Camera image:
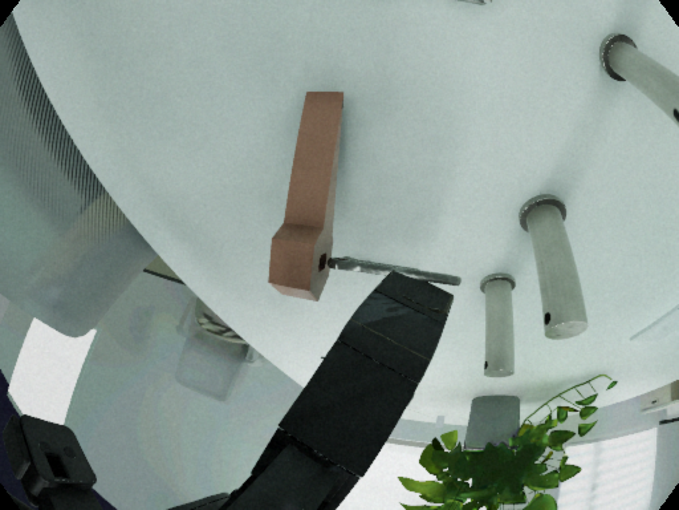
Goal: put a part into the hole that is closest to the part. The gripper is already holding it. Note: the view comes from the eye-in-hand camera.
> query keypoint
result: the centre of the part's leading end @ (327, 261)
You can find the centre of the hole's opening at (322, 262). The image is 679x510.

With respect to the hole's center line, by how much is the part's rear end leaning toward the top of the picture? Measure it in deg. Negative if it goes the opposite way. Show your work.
Leading end at (327, 261)
50 mm back along its center line: (452, 280)
If it were straight, that would be at (452, 281)
The difference has a component of 1.0 px toward the top of the picture
At about 2.57 px/mm, that's 1.0 / 2.57 = 0.4 mm
Its rear end leans asin(0.4 / 50) = 0° that way
=> 0

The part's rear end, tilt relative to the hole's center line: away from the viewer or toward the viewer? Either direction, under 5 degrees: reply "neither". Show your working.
If it were straight, the part would be seen about 77° from end-on
It's seen about 77° from end-on
Its rear end leans 77 - 77 = 0°
=> neither

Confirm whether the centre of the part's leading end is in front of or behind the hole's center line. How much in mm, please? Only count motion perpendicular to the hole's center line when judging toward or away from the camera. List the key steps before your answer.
Leading end at (327, 261), hole at (322, 262)
Gap along the axis ≈ 1.1 mm
Pushed straight in, it lands at (324, 261)
Its miss has a component of 2.0 px away from the viewer
Scale that way ≈ 0.61 px/mm
Offset = 2.0 / 0.61 = 3.3 mm
=> behind, 3.3 mm

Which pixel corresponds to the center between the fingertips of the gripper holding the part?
(423, 279)

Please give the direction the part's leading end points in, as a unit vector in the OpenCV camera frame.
[-0.97, -0.14, 0.18]
